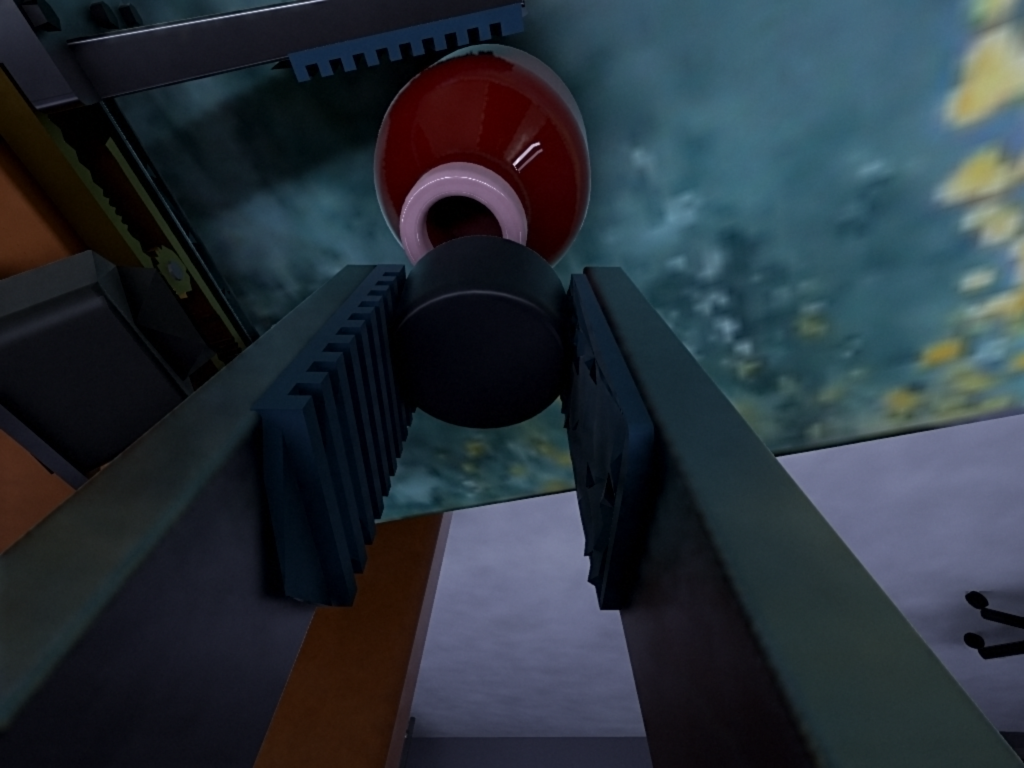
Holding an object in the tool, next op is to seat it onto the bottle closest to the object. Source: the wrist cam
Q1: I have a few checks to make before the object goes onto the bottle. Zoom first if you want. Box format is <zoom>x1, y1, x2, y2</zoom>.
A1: <zoom>300, 20, 660, 380</zoom>
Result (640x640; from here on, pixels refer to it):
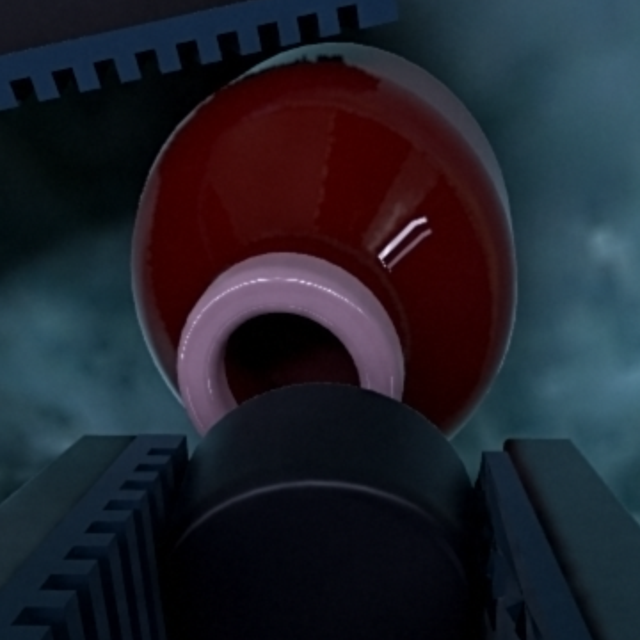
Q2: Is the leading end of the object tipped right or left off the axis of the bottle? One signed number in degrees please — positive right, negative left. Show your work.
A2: Leading end at (328, 520)
10 mm back along its center line: (322, 589)
If it were straight, that would be at (312, 587)
The difference has a component of 10.2 px right
At about 12.57 px/mm, that's 10.2 / 12.57 = 0.8 mm
Its back end leans asin(0.8 / 10) = 5° that way, so its leading end points left
Answer: -5
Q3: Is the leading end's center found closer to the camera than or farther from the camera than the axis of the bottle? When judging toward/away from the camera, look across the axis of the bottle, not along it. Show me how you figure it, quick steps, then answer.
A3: Leading end at (328, 520), bottle at (285, 392)
Gap along the axis ≈ 12.7 mm
Pushed straight on, it lands at (345, 452)
Its miss has a component of 36.6 px farther from the camera
Scale that way ≈ 9.31 px/mm
Offset = 36.6 / 9.31 = 3.9 mm
Answer: farther
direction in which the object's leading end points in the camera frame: [0.01, -0.67, 0.75]
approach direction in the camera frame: [0.09, -0.65, 0.76]
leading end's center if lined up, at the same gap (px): (259, 455)
